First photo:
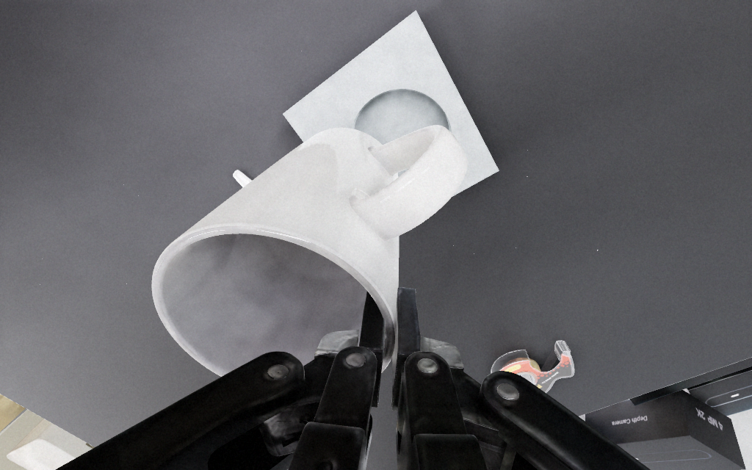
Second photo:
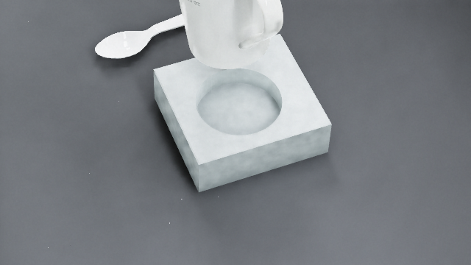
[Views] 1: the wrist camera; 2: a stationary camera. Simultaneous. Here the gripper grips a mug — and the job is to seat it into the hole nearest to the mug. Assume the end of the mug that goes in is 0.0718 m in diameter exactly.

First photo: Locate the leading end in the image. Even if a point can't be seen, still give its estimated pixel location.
[346, 179]
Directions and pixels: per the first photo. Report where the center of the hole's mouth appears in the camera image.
[400, 144]
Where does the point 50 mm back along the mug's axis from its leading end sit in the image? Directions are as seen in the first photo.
[327, 217]
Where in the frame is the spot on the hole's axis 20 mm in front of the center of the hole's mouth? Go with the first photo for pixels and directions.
[400, 150]
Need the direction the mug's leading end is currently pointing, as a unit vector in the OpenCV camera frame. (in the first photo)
[0.13, -0.54, 0.83]
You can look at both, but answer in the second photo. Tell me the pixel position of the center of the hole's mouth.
[238, 101]
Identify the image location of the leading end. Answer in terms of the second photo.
[229, 41]
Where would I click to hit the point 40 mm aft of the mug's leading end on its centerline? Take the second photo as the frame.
[227, 5]
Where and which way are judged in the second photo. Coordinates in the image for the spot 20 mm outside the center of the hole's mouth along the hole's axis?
[239, 85]
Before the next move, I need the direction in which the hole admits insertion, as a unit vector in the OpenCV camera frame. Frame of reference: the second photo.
[-0.02, 0.62, 0.79]
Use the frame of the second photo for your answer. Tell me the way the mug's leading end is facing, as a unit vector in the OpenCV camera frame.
[0.05, 0.67, 0.74]
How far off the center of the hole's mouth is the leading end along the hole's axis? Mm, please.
33.8 mm
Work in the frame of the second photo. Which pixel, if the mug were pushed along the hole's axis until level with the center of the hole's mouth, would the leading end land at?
[228, 67]
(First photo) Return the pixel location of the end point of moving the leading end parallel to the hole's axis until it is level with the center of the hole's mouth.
[353, 164]
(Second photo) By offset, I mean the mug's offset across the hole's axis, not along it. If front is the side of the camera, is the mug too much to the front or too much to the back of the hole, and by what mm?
Too much to the back, 37.0 mm.
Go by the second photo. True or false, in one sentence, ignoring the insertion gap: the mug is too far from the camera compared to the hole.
True, it is too far from the camera.
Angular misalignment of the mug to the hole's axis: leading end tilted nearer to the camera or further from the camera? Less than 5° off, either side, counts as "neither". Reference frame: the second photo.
neither
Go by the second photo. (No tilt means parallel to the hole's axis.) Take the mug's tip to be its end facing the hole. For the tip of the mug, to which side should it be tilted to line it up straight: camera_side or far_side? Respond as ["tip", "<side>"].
["tip", "far_side"]
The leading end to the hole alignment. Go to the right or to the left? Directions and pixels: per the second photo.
right
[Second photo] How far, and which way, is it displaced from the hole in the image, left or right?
9.5 mm left
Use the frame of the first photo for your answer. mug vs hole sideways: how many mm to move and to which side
28.7 mm, right
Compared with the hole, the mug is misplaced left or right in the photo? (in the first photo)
Left
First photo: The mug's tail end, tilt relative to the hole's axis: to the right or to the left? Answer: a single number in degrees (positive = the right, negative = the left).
-1
